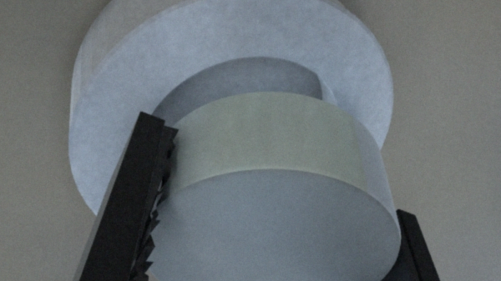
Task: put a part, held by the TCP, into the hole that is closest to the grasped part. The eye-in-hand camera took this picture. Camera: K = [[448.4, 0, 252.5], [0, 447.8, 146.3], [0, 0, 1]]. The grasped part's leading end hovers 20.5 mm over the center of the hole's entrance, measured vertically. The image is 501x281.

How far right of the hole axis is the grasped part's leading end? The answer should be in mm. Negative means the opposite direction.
2.7
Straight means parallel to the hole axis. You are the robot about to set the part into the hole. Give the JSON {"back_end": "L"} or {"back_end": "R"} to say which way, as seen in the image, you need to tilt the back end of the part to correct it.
{"back_end": "R"}
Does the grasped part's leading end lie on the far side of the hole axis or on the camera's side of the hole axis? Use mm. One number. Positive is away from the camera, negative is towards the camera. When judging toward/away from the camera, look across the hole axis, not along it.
-2.7
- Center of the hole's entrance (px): (244, 150)
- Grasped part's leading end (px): (267, 181)
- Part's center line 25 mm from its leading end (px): (268, 251)
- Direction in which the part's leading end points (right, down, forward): [0.01, -0.69, 0.73]
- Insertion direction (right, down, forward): [-0.27, -0.61, 0.74]
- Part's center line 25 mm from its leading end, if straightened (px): (295, 244)
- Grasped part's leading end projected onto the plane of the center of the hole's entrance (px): (249, 141)
